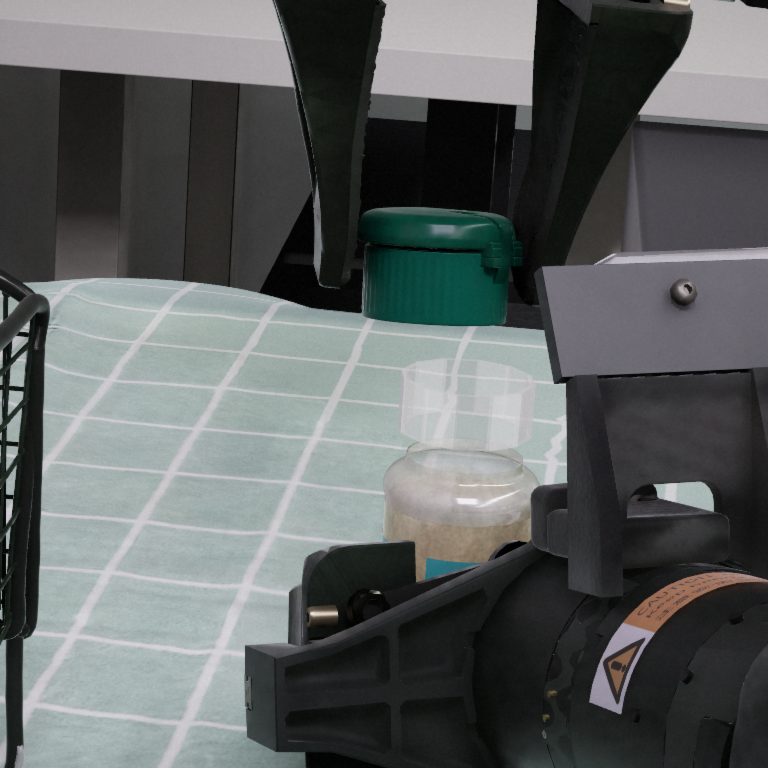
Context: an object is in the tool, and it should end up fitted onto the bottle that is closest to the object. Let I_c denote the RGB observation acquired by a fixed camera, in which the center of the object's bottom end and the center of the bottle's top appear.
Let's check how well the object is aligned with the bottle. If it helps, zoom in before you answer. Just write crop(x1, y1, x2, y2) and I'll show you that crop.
crop(250, 80, 650, 480)
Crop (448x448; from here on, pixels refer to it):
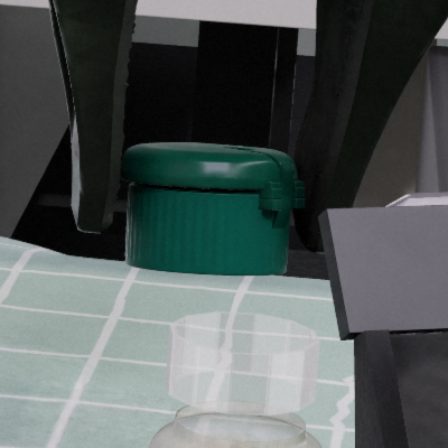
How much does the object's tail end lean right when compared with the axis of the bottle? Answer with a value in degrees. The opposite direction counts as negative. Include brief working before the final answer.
Bottom at (205, 268)
20 mm back along its center line: (210, 171)
If it were straight, that would be at (212, 173)
The difference has a component of 2.5 px left
At about 4.89 px/mm, that's 2.5 / 4.89 = 0.5 mm
Its tail end leans asin(0.5 / 20) = 1° that way, so its bottom points right
So: -1
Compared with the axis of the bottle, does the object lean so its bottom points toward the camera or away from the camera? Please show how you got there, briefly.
If it were straight, the object would be seen about 75° from end-on
It's seen about 85° from end-on
Its tail end leans 85 - 75 = 10° away from the camera, so its bottom points toward the camera
So: Toward
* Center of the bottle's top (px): (244, 332)
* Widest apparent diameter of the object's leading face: 161 px
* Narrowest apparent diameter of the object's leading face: 14 px
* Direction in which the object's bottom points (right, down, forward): [-0.05, 0.99, 0.11]
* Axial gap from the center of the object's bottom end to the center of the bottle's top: 12.8 mm
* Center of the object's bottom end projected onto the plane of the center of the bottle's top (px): (201, 328)
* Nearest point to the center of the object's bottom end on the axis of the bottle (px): (248, 273)
